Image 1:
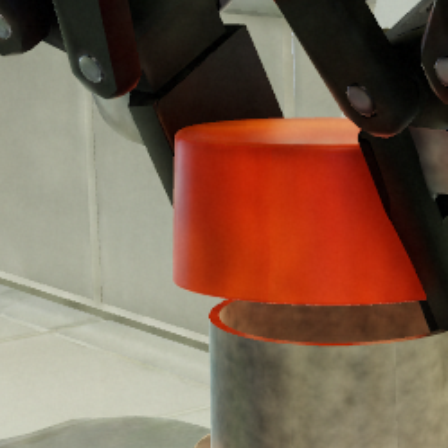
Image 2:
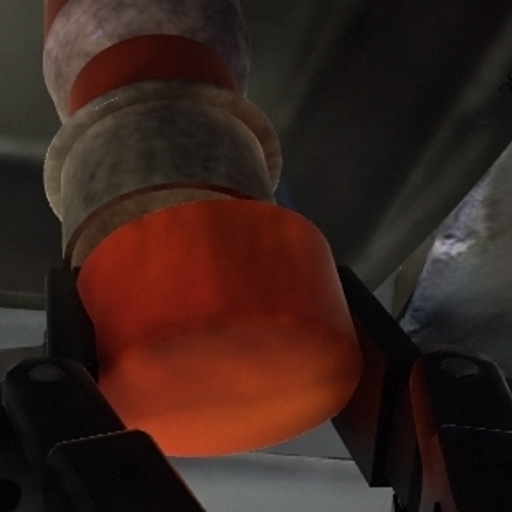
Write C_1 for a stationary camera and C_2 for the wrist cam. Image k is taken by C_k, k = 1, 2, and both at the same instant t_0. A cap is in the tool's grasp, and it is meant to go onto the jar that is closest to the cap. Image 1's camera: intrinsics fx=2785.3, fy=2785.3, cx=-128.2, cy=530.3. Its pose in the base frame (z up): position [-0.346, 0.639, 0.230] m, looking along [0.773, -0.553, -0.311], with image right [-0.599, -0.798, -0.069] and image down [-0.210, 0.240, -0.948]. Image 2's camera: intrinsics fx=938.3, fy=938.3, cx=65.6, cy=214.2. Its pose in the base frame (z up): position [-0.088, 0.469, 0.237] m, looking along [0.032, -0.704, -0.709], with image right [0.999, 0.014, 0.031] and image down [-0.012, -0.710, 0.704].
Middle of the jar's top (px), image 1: (339, 310)
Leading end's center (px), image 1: (319, 282)
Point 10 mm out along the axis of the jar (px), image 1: (338, 244)
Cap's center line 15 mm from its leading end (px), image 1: (322, 181)
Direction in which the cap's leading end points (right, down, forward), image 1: [0.01, 0.97, 0.23]
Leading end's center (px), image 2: (202, 280)
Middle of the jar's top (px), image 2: (174, 263)
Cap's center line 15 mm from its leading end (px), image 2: (216, 356)
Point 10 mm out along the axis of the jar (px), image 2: (181, 308)
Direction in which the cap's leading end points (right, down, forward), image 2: [-0.06, -0.77, 0.64]
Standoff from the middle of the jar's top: 3.4 mm
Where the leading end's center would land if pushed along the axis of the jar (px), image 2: (200, 265)
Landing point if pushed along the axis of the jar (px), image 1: (320, 305)
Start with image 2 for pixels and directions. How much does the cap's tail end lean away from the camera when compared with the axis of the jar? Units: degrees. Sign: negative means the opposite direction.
5.7
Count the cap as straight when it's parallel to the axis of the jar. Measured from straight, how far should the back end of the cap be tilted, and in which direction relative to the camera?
5.7°, toward the camera
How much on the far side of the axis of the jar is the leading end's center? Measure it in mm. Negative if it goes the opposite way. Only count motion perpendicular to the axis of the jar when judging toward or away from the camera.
1.5
